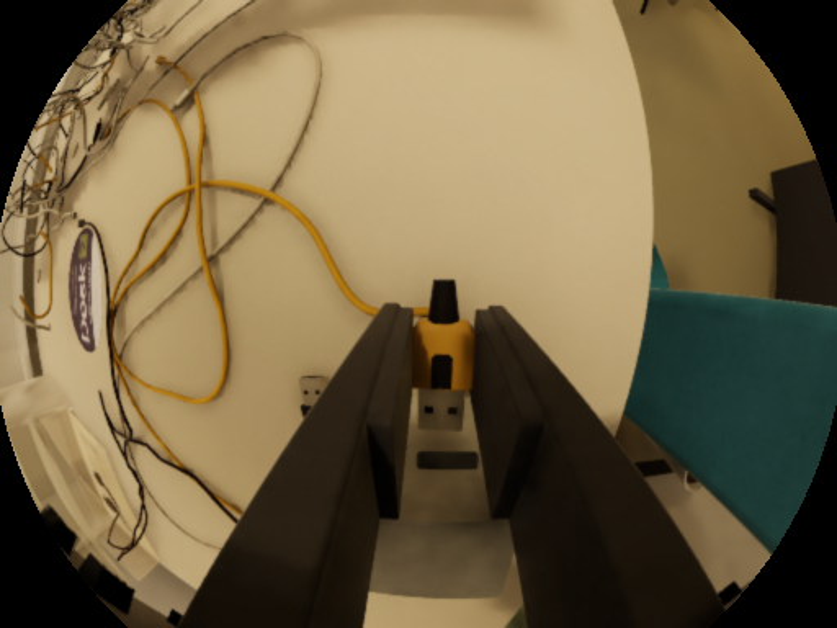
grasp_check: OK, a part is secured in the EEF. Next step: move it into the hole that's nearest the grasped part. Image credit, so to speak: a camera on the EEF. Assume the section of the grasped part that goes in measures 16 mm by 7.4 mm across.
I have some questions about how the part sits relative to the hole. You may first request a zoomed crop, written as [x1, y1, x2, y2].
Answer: [310, 190, 610, 490]
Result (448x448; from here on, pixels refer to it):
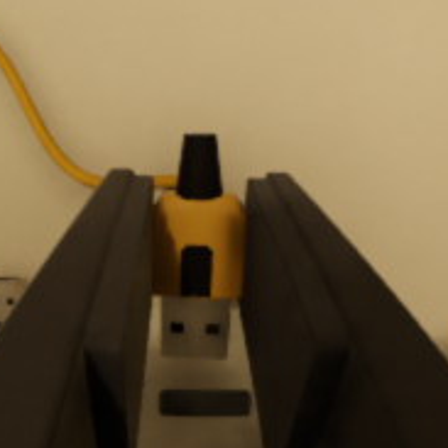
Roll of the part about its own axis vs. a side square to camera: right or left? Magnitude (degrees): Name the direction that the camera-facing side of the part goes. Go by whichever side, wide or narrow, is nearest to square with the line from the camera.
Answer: left, 3°
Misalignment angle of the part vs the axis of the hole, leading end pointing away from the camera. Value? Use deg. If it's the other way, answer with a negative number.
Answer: 3
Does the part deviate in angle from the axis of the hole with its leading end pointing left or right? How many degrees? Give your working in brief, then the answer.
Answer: Leading end at (194, 352)
30 mm back along its center line: (199, 190)
If it were straight, that would be at (193, 188)
The difference has a component of 5.5 px right
At about 6.15 px/mm, that's 5.5 / 6.15 = 0.9 mm
Its tail end leans asin(0.9 / 30) = 2° that way, so its leading end points left
Answer: left, 2°
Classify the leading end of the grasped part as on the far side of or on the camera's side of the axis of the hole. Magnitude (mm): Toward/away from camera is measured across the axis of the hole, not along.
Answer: far side, 3.0 mm
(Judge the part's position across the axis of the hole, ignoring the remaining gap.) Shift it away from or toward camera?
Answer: Toward
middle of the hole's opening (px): (204, 402)
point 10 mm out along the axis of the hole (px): (205, 357)
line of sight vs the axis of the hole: 55°
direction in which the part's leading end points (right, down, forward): [0.00, 0.99, 0.17]
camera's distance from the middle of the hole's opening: 8.4 cm
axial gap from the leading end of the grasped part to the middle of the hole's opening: 9.4 mm
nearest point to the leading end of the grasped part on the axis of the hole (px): (205, 360)
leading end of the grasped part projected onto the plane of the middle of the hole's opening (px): (194, 394)
